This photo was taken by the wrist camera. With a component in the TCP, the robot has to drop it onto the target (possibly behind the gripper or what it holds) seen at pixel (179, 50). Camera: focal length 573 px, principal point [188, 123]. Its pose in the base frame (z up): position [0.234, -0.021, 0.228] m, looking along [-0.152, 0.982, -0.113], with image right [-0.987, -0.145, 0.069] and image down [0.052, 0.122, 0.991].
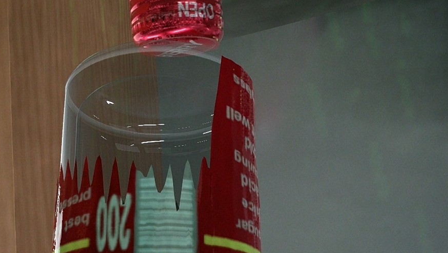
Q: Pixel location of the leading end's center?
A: [159, 85]
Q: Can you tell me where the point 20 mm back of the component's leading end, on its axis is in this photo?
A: [158, 147]
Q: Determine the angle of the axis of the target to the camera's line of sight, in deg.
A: 76
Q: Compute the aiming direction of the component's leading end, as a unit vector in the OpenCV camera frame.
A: [-0.01, -0.90, 0.44]
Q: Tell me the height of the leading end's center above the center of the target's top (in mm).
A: 11
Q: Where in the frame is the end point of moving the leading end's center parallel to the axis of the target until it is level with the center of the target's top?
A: [157, 47]
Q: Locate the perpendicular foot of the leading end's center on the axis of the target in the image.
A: [181, 86]
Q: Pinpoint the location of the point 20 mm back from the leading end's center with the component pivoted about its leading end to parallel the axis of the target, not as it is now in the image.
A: [164, 153]
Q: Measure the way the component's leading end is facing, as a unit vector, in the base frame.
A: [-0.11, 0.33, -0.94]
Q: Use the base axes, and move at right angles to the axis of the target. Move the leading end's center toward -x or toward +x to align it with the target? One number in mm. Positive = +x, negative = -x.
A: -7
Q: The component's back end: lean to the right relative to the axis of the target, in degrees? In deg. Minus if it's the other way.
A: -4
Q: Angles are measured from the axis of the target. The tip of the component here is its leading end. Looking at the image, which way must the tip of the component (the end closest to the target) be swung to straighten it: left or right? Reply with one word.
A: left
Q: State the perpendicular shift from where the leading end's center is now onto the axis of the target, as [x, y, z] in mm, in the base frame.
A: [-7.0, 4.3, 0.0]
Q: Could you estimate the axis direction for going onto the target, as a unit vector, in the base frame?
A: [0.00, 0.00, -1.00]
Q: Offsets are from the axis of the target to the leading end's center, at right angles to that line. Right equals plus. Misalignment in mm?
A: -6 mm
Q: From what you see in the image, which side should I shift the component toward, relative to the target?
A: The right
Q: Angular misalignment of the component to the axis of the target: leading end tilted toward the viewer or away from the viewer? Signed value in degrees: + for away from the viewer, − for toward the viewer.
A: 20
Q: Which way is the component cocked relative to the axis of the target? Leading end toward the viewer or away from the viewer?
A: Away
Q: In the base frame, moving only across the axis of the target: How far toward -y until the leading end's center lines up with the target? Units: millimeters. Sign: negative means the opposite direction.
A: -4
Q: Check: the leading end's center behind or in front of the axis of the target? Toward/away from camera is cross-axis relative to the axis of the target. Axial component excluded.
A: In front
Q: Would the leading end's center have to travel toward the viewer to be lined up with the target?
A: No
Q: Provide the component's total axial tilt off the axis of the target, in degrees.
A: 20
